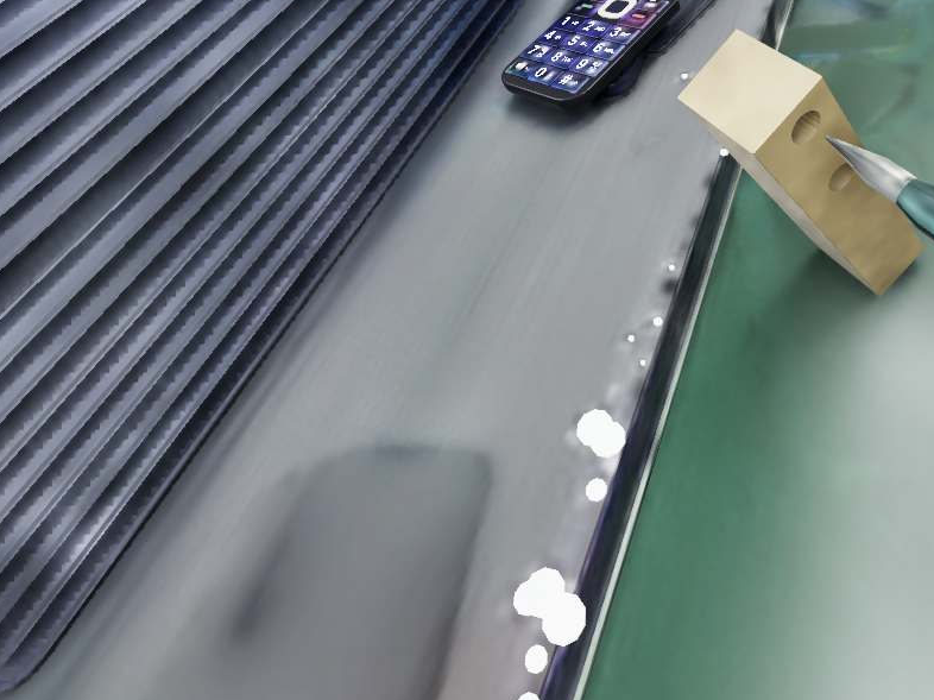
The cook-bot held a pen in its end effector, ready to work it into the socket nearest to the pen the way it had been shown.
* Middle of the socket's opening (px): [806, 127]
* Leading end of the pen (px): [826, 137]
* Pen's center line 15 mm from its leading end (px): [879, 172]
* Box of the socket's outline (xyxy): [791, 110, 820, 144]
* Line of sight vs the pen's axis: 61°
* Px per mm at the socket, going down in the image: 4.6
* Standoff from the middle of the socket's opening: 3.9 mm
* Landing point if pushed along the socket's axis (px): [814, 129]
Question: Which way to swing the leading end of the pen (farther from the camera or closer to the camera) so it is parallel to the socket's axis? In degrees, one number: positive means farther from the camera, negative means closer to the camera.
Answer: 5
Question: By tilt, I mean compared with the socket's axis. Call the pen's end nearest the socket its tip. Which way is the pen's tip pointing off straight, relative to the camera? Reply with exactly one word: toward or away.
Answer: toward
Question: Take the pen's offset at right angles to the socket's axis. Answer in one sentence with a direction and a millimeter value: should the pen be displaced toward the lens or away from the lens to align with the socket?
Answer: It should be displaced 3.0 mm toward the lens.
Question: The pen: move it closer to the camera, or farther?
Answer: Closer
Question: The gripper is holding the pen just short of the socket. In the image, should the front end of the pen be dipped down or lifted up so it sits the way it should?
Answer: down
